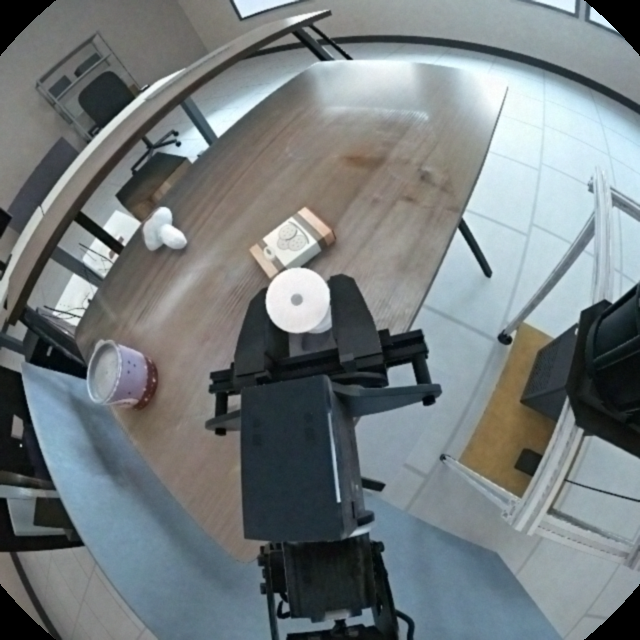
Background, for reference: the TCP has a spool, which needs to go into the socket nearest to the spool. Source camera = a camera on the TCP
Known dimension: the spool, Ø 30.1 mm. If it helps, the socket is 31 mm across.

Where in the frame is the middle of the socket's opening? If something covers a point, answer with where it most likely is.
[308, 327]

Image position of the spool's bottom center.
[315, 308]

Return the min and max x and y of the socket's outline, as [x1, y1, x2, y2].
[286, 305, 332, 351]

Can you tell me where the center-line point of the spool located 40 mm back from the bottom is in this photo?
[301, 302]

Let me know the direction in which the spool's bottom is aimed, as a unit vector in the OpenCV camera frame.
[0.16, 0.04, 0.99]

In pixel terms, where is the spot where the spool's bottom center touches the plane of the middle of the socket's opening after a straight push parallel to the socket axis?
[319, 315]

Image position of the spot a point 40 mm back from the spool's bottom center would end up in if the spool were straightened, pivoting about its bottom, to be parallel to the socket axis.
[292, 277]

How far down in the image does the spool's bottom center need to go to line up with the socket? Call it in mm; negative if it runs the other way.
8.2

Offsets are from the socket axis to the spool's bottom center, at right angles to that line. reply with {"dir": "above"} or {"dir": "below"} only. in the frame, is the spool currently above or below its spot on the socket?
{"dir": "above"}

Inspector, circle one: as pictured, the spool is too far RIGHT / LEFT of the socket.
Right

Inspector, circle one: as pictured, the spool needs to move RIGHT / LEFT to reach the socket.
Left

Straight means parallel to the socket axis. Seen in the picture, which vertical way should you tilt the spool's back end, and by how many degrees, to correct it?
Up, 19°

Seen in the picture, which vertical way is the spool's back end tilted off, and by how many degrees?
Down, 19°

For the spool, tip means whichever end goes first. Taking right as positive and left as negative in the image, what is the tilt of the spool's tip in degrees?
-6°

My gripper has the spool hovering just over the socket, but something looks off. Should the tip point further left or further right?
Further right.
